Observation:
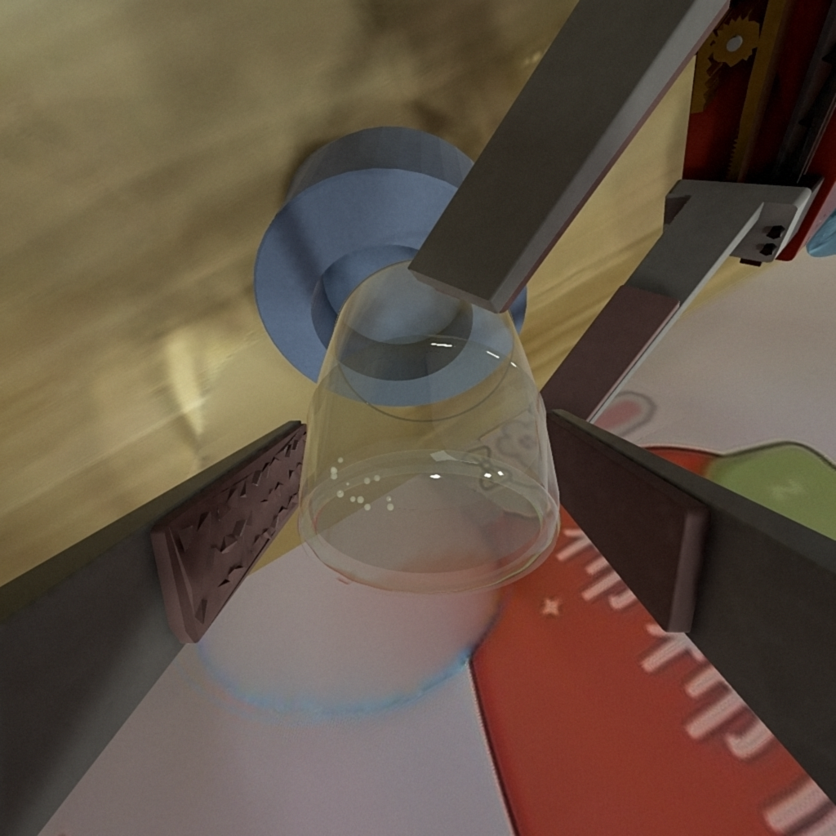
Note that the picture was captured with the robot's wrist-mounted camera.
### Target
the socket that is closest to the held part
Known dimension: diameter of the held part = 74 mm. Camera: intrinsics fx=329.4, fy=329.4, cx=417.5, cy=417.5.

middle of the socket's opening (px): (392, 325)
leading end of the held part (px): (424, 354)
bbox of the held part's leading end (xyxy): [333, 257, 514, 421]
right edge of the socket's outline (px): (471, 328)
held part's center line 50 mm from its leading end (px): (425, 438)
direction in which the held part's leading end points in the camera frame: [0.00, -0.65, 0.76]
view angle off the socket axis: 37.4°
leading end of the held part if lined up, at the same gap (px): (390, 365)
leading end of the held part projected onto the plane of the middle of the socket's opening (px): (423, 313)
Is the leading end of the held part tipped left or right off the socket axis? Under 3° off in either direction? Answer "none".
none
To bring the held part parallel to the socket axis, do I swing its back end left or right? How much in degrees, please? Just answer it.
right, 0.8°
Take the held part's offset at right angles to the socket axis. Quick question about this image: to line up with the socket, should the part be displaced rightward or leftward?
It should be displaced leftward.
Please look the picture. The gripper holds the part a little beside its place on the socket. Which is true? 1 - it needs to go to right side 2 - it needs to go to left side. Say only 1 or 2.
2
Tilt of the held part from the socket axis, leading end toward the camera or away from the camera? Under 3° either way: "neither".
away
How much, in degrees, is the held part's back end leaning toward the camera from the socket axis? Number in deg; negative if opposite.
12.4
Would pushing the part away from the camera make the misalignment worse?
No
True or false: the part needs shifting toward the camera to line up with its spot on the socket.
False
